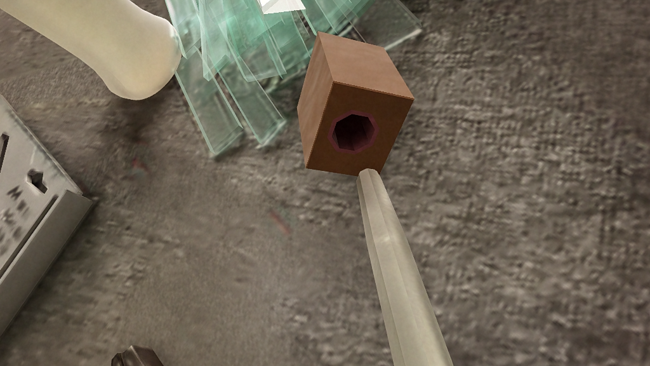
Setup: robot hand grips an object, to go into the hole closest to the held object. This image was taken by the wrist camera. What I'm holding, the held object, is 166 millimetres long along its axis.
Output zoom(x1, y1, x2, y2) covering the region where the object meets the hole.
zoom(240, 80, 470, 310)
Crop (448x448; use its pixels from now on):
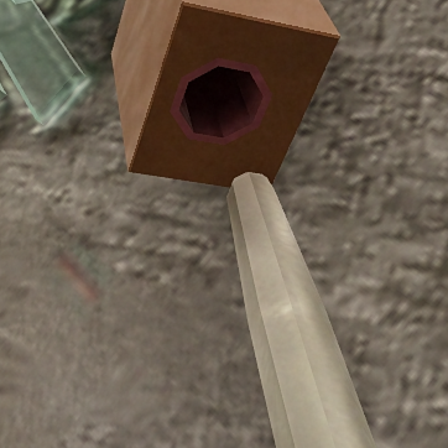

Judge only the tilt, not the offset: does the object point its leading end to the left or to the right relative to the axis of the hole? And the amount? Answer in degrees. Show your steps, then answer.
Leading end at (248, 187)
30 mm back along its center line: (291, 332)
If it were straight, that would be at (296, 333)
The difference has a component of 4.3 px to the left
At about 7.88 px/mm, that's 4.3 / 7.88 = 0.5 mm
Its rear end leans asin(0.5 / 30) = 1° that way, so its leading end points to the right
Answer: right, 1 degree

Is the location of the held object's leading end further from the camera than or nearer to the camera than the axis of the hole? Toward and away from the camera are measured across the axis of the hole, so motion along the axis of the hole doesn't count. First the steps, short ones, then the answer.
Leading end at (248, 187), hole at (221, 103)
Gap along the axis ≈ 28.1 mm
Pushed straight in, it lands at (217, 91)
Its miss has a component of 12.2 px nearer to the camera
Scale that way ≈ 4.51 px/mm
Offset = 12.2 / 4.51 = 2.7 mm
Answer: nearer

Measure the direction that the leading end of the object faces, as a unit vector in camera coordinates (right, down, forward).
[-0.10, -0.63, 0.77]
